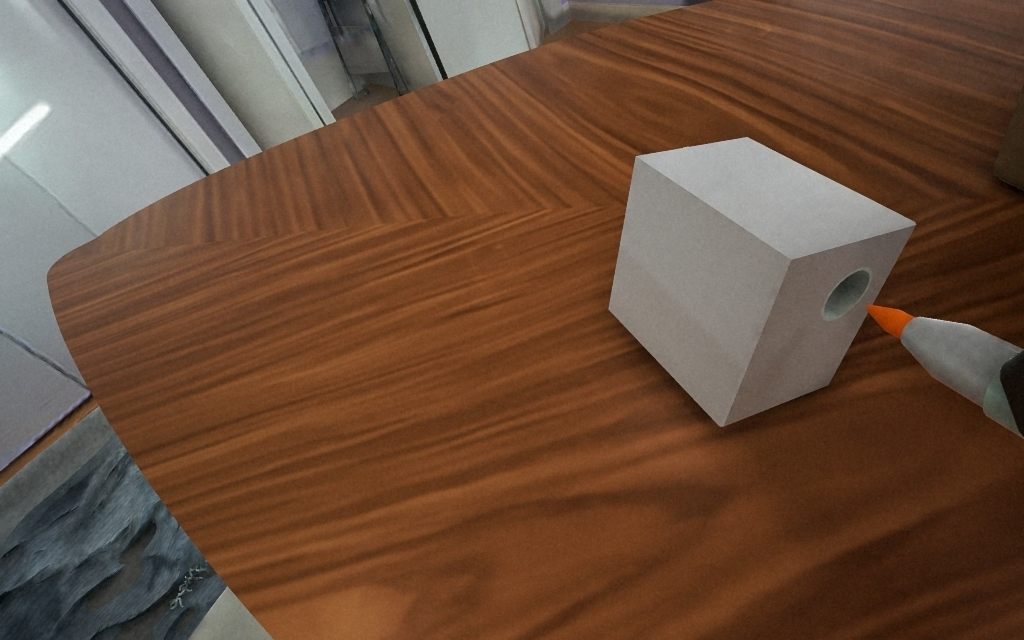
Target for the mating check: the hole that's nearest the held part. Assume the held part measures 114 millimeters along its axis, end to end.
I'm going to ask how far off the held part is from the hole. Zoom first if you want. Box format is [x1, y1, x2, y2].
[674, 100, 1024, 450]
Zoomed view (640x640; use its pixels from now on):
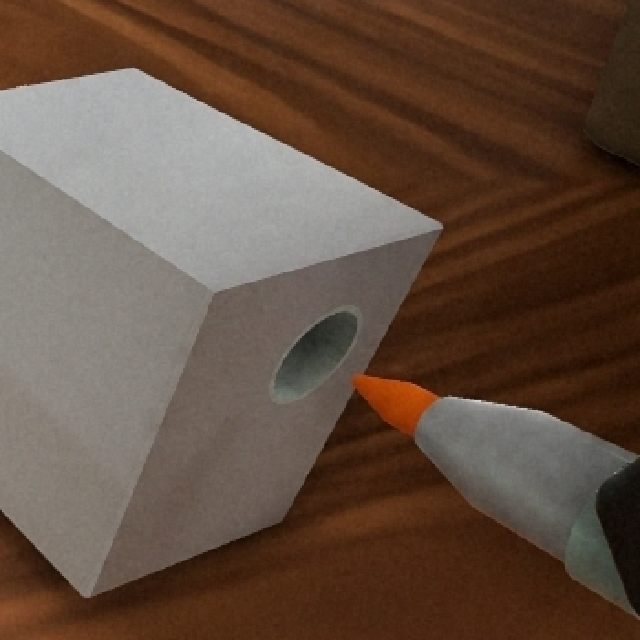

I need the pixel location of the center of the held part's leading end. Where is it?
(352, 377)

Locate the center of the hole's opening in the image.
(315, 356)

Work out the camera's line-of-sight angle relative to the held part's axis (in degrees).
59

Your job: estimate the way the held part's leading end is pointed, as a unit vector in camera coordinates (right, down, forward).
[-0.35, -0.47, 0.81]

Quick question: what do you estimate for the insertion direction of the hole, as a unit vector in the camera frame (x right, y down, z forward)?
[-0.42, -0.58, 0.69]

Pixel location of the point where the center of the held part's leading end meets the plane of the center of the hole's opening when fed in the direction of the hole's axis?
(283, 332)

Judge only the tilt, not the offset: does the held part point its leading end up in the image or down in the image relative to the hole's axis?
Down

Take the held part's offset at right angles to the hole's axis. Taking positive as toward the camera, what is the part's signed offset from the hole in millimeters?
+10.0 mm

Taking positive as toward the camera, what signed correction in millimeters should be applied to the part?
-10.0 mm

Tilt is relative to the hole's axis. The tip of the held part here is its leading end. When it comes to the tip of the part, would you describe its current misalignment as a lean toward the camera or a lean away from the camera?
Away

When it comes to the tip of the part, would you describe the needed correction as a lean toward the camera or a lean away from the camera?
Toward
